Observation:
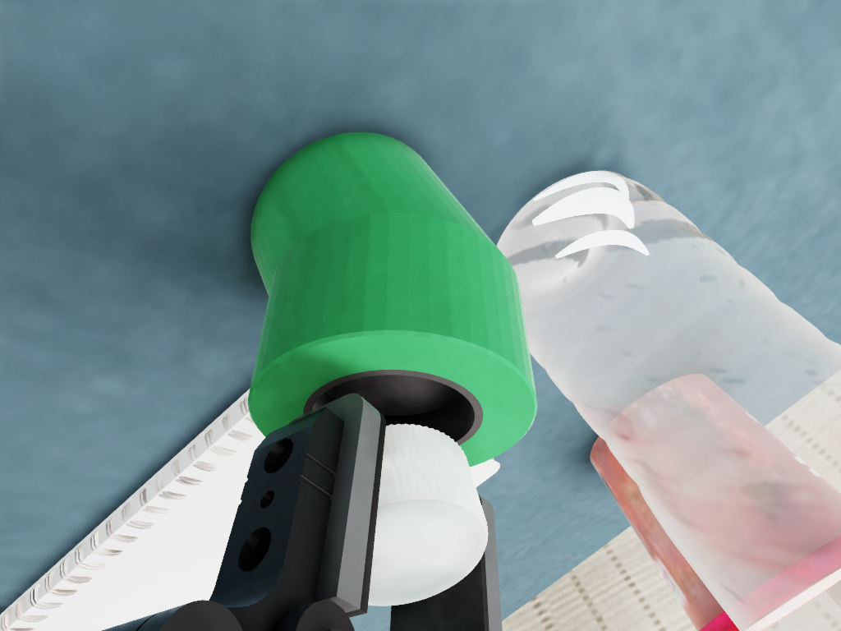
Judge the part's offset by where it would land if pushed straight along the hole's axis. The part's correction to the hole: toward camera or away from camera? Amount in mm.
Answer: Toward camera, 3.5 mm.
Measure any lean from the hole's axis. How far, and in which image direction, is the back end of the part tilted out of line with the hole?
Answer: 10° to the right
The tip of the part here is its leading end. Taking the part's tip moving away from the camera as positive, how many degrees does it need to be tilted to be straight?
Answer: -17°
